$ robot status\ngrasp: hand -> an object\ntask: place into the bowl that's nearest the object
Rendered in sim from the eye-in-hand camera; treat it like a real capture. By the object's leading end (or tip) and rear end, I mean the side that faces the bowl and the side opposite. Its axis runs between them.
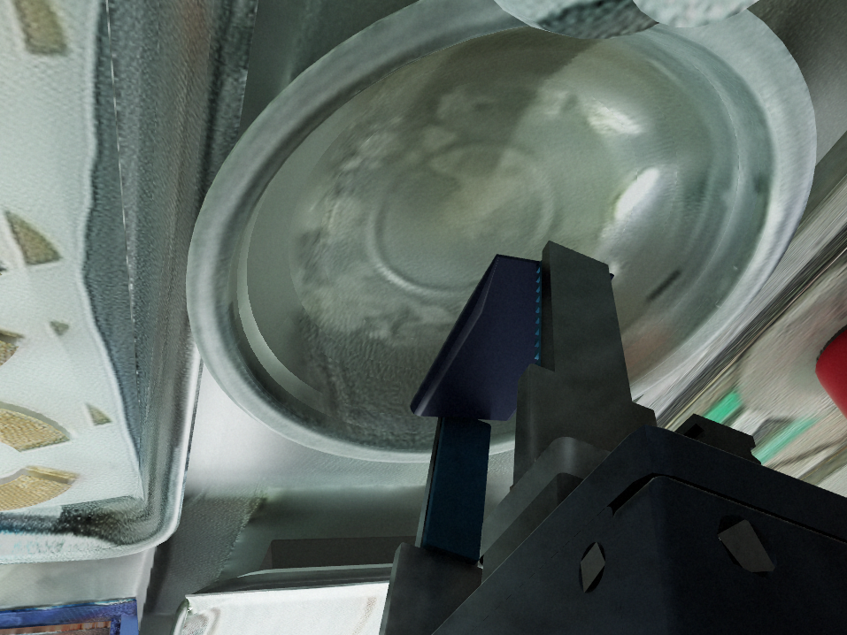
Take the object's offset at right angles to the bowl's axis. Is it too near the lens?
Yes

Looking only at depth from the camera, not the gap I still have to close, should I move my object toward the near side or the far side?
Toward the far side.

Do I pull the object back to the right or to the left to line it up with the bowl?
right

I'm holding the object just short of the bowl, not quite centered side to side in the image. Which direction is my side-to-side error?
Leftward.

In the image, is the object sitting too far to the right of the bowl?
No
